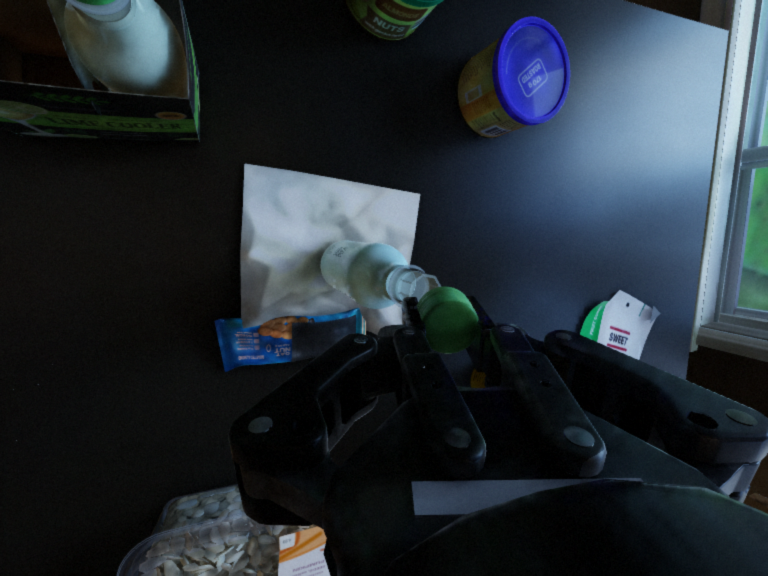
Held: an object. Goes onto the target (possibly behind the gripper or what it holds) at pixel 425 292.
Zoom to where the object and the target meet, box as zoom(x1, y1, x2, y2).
zoom(370, 220, 510, 360)
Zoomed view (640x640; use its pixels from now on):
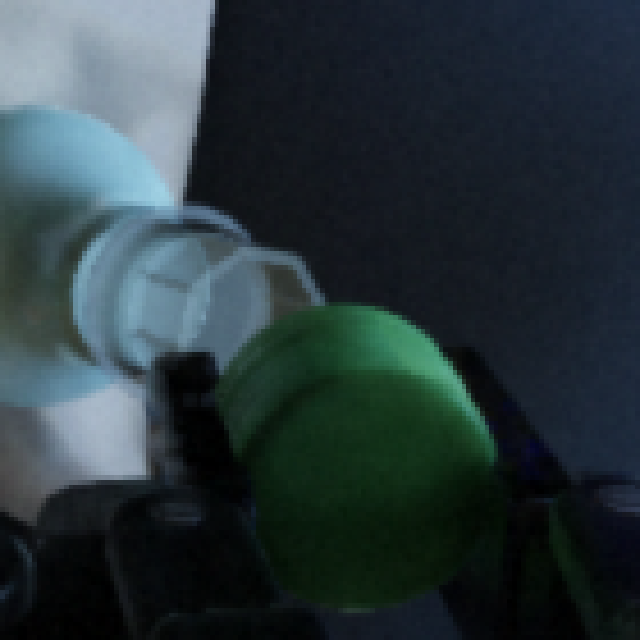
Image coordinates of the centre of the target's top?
(254, 330)
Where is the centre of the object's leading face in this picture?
(333, 422)
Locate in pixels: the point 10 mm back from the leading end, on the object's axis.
(352, 463)
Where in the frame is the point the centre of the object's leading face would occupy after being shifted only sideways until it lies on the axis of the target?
(376, 371)
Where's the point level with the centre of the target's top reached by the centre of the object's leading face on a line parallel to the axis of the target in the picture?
(215, 374)
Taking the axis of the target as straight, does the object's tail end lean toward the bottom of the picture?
Yes
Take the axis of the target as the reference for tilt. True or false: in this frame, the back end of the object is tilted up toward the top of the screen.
False
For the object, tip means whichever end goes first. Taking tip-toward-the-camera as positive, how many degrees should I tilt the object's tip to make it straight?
17.1 degrees
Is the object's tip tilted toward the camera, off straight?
No.
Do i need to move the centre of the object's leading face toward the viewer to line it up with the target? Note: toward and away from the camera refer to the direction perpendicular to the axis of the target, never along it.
No
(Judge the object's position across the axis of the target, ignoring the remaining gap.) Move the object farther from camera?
Yes
